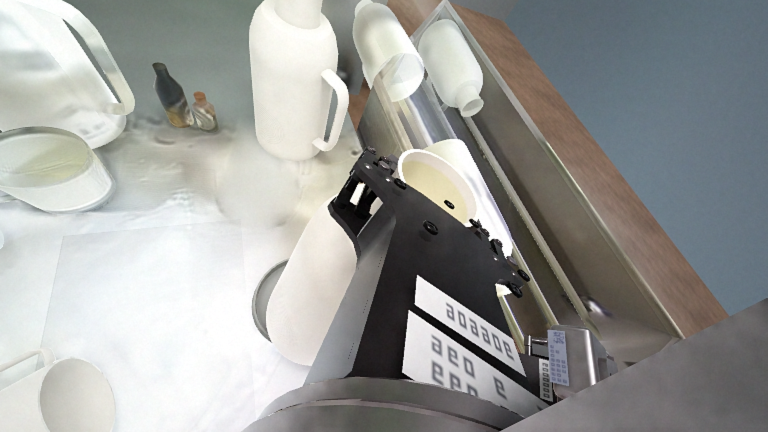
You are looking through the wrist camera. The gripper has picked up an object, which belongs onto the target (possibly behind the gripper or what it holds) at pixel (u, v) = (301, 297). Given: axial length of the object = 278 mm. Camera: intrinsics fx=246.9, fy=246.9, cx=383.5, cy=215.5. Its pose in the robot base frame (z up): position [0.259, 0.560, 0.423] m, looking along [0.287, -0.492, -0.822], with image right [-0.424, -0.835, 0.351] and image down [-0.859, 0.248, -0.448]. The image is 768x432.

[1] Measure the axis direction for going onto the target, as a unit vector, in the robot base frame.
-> [0.00, 0.00, -1.00]

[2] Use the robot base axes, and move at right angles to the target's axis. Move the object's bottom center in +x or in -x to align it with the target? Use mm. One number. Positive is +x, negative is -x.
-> 29.3

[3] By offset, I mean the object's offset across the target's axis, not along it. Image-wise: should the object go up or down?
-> Up

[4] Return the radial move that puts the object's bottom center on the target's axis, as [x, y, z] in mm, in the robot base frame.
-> [29.3, 11.9, 0.0]

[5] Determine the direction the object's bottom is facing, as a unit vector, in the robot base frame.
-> [-0.08, 0.18, -0.98]

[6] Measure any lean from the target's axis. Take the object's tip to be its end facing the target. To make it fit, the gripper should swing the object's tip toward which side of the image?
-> Right

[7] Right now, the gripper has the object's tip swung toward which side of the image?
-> Left

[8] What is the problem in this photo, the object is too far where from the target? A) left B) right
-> B

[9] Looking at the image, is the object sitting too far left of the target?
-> No

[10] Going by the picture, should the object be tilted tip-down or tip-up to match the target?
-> tip-up

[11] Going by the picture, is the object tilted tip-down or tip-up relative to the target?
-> tip-down

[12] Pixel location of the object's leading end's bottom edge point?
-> (312, 365)

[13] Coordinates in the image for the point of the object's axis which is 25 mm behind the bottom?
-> (322, 306)

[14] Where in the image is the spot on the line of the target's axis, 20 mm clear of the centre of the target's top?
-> (302, 294)

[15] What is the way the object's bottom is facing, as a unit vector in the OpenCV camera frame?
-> [-0.46, 0.55, 0.69]

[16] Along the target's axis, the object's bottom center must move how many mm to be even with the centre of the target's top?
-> Unclear when looking along the axis: roughly 5 to 46 mm. A look from the side would help.

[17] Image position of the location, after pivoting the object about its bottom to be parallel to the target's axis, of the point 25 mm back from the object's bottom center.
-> (319, 308)

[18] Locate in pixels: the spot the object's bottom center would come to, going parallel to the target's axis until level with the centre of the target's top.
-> (315, 312)

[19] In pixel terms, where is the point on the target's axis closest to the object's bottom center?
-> (301, 295)
